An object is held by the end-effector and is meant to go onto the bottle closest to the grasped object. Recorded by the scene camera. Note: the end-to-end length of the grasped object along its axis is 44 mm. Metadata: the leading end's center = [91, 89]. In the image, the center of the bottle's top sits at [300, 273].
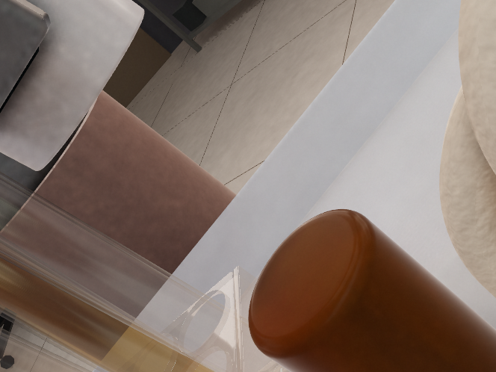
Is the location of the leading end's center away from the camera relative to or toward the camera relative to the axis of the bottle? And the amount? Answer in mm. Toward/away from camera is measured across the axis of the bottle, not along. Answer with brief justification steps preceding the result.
Leading end at [91, 89], bottle at [300, 273]
Gap along the axis ≈ 50.2 mm
Pushed straight on, it lands at [313, 261]
Its miss has a component of 3.8 px toward the camera
Scale that way ≈ 2.81 px/mm
Offset = 3.8 / 2.81 = 1.4 mm
Final answer: toward, 1.4 mm
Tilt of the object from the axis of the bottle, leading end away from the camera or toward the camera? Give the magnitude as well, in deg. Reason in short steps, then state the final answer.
If it were straight, the object would be seen about 82° from end-on
It's seen about 85° from end-on
Its back end leans 85 - 82 = 3° away from the camera, so its leading end points toward the camera
Final answer: toward, 3°
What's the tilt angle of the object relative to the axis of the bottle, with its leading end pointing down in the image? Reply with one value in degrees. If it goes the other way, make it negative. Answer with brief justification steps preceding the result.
Leading end at [91, 89]
10 mm back along its center line: [31, 51]
If it were straight, that would be at [35, 46]
The difference has a component of 6.6 px down in the image
At about 6.84 px/mm, that's 6.6 / 6.84 = 1.0 mm
Its back end leans asin(1.0 / 10) = 6° that way, so its leading end points up in the image
Final answer: -6
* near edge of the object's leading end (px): [99, 94]
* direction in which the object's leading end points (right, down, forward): [0.77, 0.51, 0.38]
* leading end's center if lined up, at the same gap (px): [76, 105]
